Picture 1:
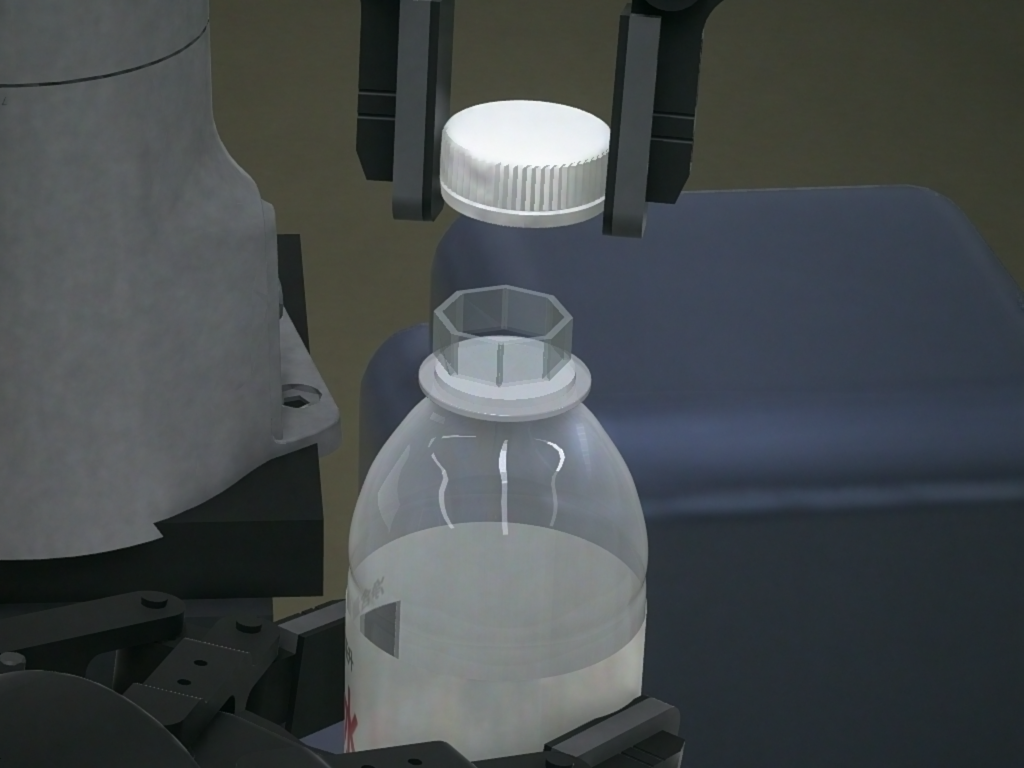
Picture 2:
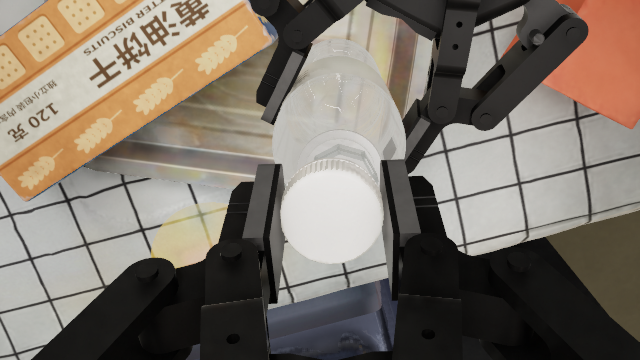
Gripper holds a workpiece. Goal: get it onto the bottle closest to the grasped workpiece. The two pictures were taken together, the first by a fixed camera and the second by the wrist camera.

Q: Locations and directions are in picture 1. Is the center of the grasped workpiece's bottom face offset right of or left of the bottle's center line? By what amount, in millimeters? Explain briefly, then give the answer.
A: Leading end at (525, 194), bottle at (502, 314)
Gap along the axis ≈ 24.5 mm
Pushed straight on, it lands at (520, 322)
Its miss has a component of 17.8 px right
Scale that way ≈ 5.68 px/mm
Offset = 17.8 / 5.68 = 3.1 mm
So: Right, 3.1 mm
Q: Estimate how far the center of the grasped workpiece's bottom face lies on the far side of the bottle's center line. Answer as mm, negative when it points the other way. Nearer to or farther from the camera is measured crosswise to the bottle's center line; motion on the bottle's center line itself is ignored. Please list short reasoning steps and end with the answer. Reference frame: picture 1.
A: Picture 1: leading end at (525, 194), bottle at (502, 314)
Picture 2: leading end at (332, 203), bottle at (342, 184)
Let g be the gap along the axis, d the offset away from picture 1's camera, and s the offset to the right in picture 1
s ≈ 3.1 mm
In picture 1 it looks 20.7 mm out along the axis: 0.9 g + 0.44 d = 20.7
In picture 2 it looks 5.5 mm out along the axis: 0.33 g + 0.94 d + 0.08 s = 5.5
Solving: g = 24.5 mm, d = -3.0 mm
So: -3.0
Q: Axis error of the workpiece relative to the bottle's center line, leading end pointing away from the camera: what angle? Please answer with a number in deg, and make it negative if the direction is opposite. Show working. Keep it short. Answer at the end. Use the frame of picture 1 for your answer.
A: If it were straight, the workpiece would be seen about 66° from end-on
It's seen about 67° from end-on
Its tail end leans 67 - 66 = 1° away from the camera, so its leading end points toward the camera
So: -1
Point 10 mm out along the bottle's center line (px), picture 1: (504, 263)
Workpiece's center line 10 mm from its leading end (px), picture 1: (528, 140)
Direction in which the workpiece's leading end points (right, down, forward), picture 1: [-0.05, 0.89, 0.45]
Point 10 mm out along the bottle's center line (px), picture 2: (343, 194)
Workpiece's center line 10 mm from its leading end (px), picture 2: (331, 216)
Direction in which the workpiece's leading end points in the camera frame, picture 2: [0.03, -0.34, 0.94]
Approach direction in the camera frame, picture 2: [0.02, -0.32, 0.95]
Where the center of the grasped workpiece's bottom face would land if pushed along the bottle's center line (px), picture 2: (332, 177)
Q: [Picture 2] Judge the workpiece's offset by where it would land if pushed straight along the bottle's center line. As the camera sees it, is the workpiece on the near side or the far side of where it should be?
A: the near side
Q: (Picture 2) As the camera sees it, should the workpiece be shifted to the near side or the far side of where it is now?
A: the far side
